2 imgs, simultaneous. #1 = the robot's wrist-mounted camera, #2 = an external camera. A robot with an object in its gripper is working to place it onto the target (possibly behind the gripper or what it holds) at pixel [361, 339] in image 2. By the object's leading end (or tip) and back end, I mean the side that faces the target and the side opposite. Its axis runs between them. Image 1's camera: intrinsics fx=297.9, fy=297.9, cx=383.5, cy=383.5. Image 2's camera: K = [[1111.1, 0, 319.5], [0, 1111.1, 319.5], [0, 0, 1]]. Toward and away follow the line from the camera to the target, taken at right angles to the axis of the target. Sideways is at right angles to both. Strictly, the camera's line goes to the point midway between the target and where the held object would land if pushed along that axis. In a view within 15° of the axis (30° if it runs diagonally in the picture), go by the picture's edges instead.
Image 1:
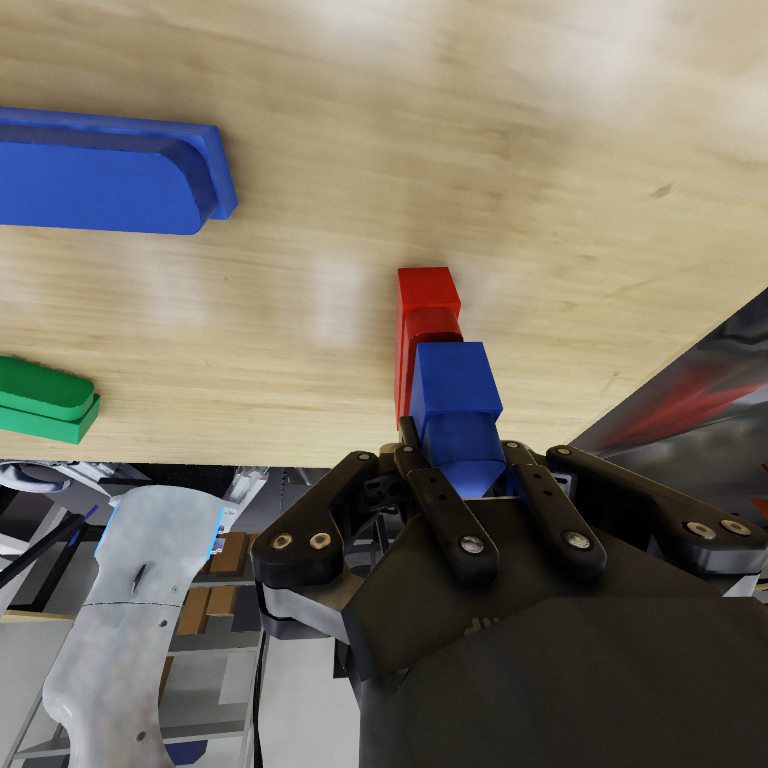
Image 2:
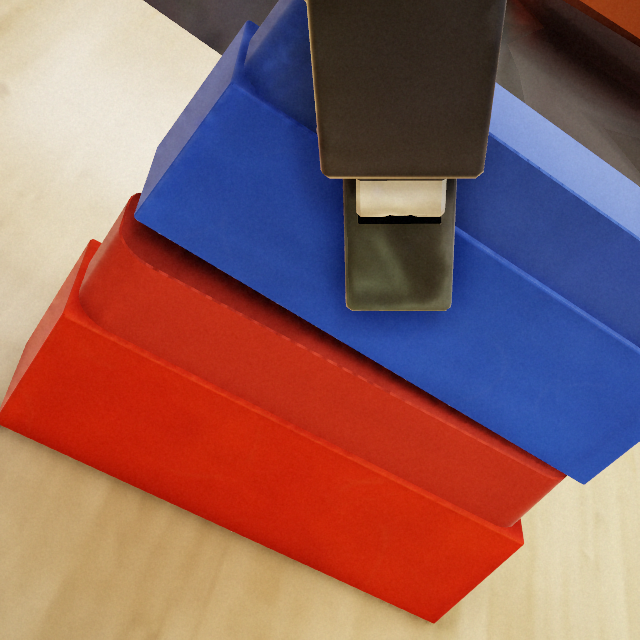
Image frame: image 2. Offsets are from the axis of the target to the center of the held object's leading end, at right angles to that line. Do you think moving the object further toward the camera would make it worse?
No
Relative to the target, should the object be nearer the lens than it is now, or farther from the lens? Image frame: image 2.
Nearer
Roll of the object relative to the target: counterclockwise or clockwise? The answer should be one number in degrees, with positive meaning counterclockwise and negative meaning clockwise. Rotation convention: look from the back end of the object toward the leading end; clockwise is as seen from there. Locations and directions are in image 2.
0
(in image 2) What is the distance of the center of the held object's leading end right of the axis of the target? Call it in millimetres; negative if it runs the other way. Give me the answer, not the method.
0.2
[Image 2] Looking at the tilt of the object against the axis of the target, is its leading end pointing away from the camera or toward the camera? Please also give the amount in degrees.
0 degrees
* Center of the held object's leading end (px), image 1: (433, 412)
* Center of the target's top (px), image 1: (425, 406)
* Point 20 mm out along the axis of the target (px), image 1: (430, 433)
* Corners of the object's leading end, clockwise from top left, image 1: (417, 342), (483, 341), (442, 454), (404, 454)
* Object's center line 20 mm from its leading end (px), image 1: (437, 441)
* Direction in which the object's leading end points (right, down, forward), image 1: [-0.02, -0.79, 0.61]
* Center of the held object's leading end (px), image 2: (377, 321)
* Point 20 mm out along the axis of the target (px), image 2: (411, 280)
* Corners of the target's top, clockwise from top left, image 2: (135, 178), (558, 412), (574, 491), (111, 246)
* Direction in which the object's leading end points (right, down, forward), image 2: [-0.58, 0.63, 0.52]
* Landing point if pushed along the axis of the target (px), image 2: (368, 331)
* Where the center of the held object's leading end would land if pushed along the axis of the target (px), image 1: (432, 408)
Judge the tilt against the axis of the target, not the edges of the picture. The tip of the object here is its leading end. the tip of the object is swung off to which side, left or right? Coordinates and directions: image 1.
right
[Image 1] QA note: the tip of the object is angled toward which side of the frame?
Right
